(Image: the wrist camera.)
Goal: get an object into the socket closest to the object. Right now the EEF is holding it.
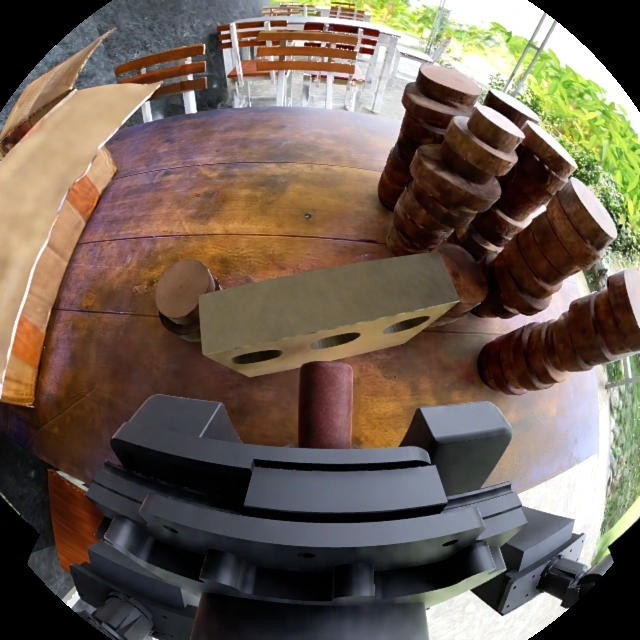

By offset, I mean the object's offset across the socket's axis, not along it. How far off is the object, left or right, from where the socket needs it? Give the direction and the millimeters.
8 mm left
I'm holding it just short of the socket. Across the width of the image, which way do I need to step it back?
To the right.
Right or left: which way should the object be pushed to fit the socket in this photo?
It should be pushed to the right.
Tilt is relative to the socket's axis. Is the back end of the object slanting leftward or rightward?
It slants leftward.
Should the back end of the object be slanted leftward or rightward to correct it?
It should be slanted rightward.
